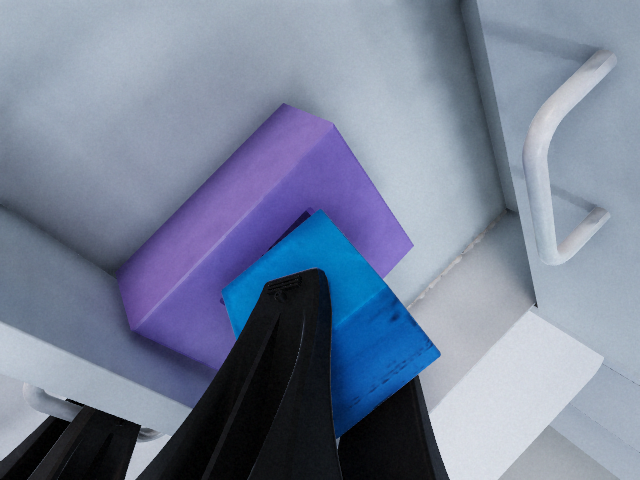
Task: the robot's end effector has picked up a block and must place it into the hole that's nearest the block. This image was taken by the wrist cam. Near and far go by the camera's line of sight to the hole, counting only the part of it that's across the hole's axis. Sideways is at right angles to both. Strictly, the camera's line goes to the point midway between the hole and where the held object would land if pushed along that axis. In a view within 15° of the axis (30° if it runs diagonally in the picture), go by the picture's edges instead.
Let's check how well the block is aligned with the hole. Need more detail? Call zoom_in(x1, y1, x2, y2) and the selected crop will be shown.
zoom_in(130, 90, 430, 390)
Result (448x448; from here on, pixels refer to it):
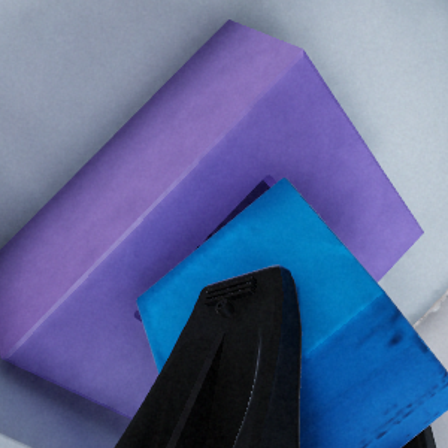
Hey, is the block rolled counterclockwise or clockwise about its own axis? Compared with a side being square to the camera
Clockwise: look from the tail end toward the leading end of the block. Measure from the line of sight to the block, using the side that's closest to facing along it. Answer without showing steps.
counterclockwise
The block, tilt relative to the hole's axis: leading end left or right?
right
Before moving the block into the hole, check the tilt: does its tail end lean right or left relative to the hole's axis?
left
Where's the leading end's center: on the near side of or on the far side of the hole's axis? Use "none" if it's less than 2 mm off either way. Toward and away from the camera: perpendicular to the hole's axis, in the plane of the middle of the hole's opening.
near side
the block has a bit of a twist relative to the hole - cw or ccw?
cw
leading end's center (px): (260, 287)
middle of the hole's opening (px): (254, 289)
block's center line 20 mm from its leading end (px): (289, 335)
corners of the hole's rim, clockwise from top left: (268, 173), (352, 268), (242, 386), (131, 315)
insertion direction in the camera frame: [-0.52, -0.43, 0.74]
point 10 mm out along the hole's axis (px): (271, 308)
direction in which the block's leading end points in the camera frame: [-0.38, -0.51, 0.77]
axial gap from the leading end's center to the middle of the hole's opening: 7 mm
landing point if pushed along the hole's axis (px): (247, 273)
